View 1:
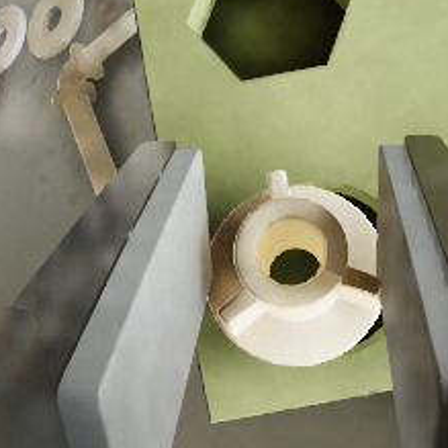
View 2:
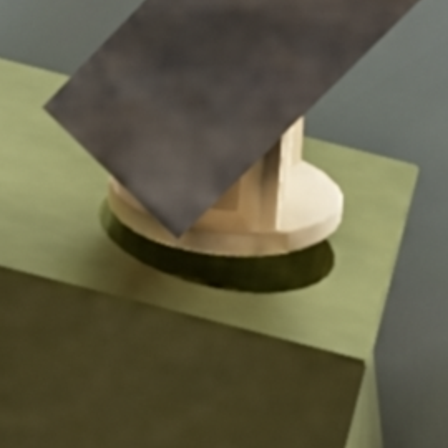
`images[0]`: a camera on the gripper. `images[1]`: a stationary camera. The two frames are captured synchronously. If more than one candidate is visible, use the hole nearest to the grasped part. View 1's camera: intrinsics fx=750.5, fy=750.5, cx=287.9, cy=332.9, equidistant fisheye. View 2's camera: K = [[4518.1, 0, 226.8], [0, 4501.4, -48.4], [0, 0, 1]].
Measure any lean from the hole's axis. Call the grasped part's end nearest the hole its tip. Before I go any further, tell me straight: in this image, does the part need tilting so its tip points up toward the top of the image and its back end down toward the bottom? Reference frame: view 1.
Yes
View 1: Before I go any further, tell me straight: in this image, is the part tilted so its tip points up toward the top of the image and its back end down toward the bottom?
No
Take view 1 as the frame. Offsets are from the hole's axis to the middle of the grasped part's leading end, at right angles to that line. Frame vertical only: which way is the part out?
Toward the bottom
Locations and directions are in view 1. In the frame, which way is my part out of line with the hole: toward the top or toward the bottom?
bottom
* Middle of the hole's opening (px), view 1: (323, 270)
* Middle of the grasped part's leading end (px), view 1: (296, 276)
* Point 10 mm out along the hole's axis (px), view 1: (324, 268)
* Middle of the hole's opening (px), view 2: (217, 235)
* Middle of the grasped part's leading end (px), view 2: (223, 209)
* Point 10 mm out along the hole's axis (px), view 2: (237, 149)
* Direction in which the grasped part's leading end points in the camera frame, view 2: [-0.08, 0.94, 0.34]
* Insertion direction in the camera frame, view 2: [-0.21, 0.91, 0.36]
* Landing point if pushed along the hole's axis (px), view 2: (214, 250)
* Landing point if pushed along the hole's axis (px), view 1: (297, 276)
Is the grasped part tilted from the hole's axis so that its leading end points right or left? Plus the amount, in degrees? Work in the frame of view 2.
7 degrees right
